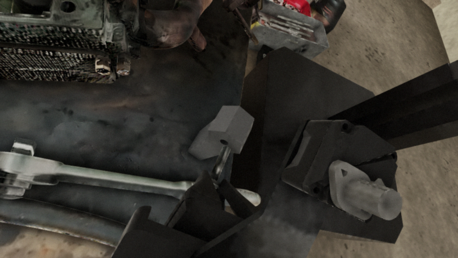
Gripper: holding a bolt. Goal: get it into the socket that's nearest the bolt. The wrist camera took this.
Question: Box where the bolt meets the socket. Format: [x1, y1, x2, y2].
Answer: [190, 110, 290, 210]
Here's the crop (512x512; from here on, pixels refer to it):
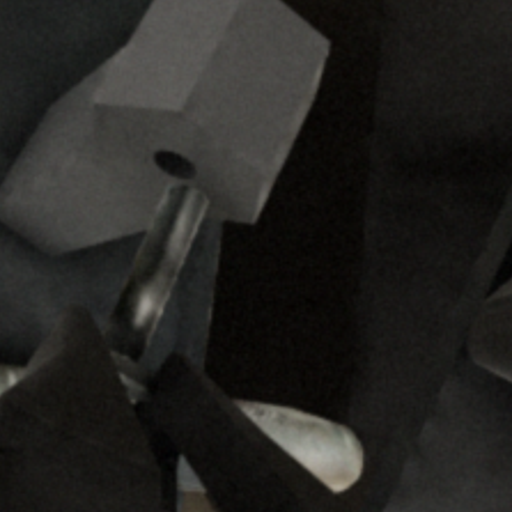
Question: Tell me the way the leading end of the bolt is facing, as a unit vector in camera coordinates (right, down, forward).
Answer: [0.37, -0.82, 0.44]
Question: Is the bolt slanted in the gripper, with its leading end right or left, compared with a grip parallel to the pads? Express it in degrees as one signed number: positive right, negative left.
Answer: 3
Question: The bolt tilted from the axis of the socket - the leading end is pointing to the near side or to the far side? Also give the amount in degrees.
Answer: Near side, 4 degrees
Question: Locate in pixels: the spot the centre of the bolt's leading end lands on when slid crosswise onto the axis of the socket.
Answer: [165, 182]
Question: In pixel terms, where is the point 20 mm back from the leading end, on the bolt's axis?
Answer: [145, 292]
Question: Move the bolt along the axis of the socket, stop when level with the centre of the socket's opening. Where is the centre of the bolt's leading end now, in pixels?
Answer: [197, 175]
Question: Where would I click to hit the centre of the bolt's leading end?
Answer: [188, 193]
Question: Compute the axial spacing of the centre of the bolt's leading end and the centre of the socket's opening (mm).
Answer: 4.0 mm
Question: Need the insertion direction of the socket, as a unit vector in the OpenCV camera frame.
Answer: [0.41, -0.76, 0.51]
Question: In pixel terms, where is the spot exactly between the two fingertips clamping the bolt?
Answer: [110, 357]
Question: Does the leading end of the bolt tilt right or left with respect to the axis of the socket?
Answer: Left
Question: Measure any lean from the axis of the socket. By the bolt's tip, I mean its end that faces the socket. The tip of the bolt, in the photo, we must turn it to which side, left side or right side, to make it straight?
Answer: right
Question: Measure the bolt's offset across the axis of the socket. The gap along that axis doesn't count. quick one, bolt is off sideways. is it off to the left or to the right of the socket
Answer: to the right
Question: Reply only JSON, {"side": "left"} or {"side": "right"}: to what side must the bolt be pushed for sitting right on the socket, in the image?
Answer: {"side": "left"}
